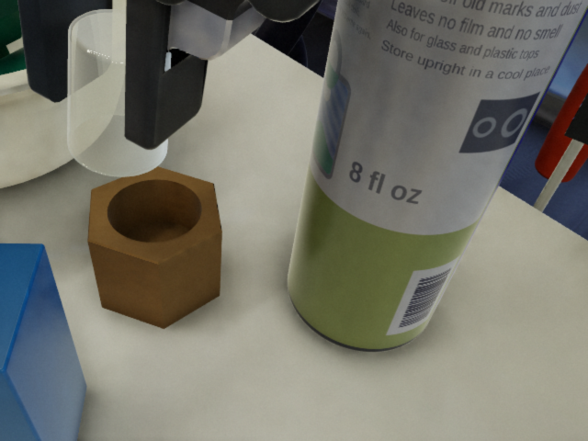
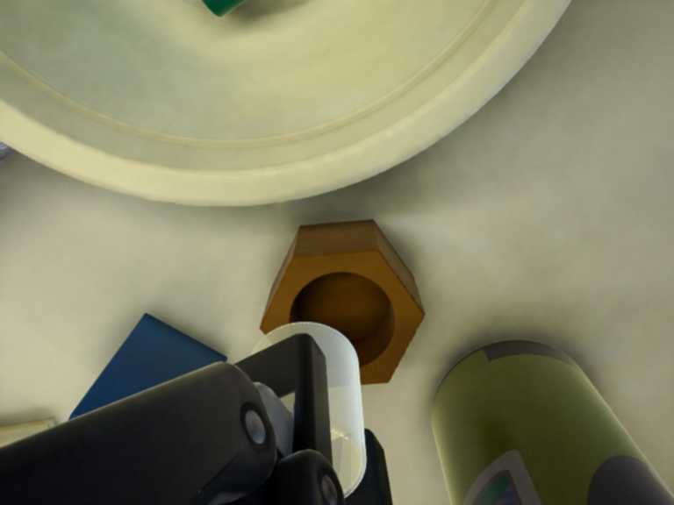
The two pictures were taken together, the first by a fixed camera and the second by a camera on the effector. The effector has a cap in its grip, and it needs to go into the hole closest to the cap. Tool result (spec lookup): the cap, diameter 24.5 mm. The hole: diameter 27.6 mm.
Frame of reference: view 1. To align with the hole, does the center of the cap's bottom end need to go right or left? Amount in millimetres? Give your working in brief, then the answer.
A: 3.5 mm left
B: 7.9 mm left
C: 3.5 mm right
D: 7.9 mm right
Leading end at (118, 143), hole at (155, 209)
Gap along the axis ≈ 27.0 mm
Pushed straight in, it lands at (128, 218)
Its miss has a component of 27.4 px left
Scale that way ≈ 3.49 px/mm
Offset = 27.4 / 3.49 = 7.9 mm
Answer: D
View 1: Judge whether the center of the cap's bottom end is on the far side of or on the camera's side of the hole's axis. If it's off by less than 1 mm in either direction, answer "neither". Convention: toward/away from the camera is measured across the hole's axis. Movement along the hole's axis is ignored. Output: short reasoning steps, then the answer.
View 1: leading end at (118, 143), hole at (155, 209)
View 2: leading end at (303, 369), hole at (341, 322)
Let g be the gap along the axis, d the offset away from view 1's camera, and s the offset to the right in view 1
s ≈ -7.9 mm
In view 1 it looks 17.5 mm out along the axis: 0.73 g + 0.68 d + 0.02 s = 17.5
In view 2 it looks 10.4 mm out along the axis: 0.39 g - 0.86 d + 0.34 s = 10.4
Solving: g = 27.0 mm, d = -3.0 mm
Answer: camera's side
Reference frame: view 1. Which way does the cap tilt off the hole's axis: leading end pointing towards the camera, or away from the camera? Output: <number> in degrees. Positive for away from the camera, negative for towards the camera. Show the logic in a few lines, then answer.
Leading end at (118, 143)
30 mm back along its center line: (122, 39)
If it were straight, that would be at (103, 32)
The difference has a component of 6.1 px towards the camera
At about 2.09 px/mm, that's 6.1 / 2.09 = 2.9 mm
Its tail end leans asin(2.9 / 30) = 6° that way, so its leading end points away from the camera
Answer: 6
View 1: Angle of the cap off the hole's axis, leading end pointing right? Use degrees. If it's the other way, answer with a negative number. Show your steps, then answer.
Leading end at (118, 143)
30 mm back along its center line: (122, 39)
If it were straight, that would be at (103, 32)
The difference has a component of 17.5 px right
At about 4.8 px/mm, that's 17.5 / 4.8 = 3.6 mm
Its tail end leans asin(3.6 / 30) = 7° that way, so its leading end points left
Answer: -7
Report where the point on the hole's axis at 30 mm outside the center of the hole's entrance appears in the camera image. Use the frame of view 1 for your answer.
(148, 125)
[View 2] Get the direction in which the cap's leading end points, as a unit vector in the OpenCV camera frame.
[-0.07, -0.42, 0.91]
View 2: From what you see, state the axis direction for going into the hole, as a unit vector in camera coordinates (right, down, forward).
[0.01, -0.29, 0.96]
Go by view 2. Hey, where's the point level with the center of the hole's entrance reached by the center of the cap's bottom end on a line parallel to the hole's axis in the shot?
(309, 321)
